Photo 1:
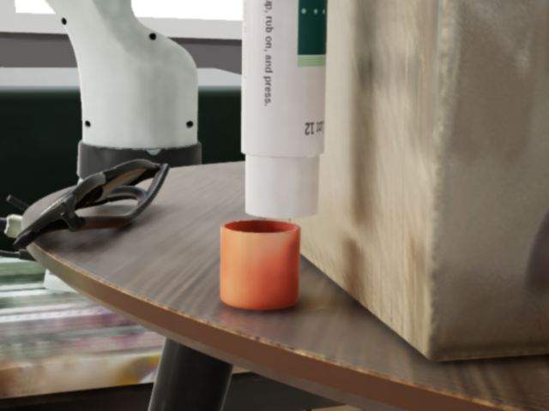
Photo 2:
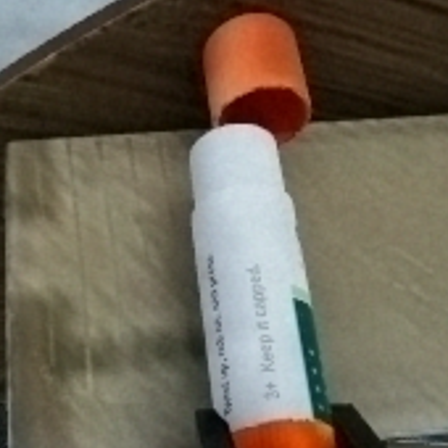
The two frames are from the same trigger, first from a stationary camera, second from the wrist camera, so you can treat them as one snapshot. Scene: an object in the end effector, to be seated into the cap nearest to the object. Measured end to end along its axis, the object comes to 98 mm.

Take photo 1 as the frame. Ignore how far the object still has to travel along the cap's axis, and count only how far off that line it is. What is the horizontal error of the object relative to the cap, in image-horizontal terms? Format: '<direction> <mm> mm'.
right 6.8 mm
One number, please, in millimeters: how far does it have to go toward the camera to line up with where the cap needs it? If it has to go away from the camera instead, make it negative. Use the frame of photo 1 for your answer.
-6.8 mm
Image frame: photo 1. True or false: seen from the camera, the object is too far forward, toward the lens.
True
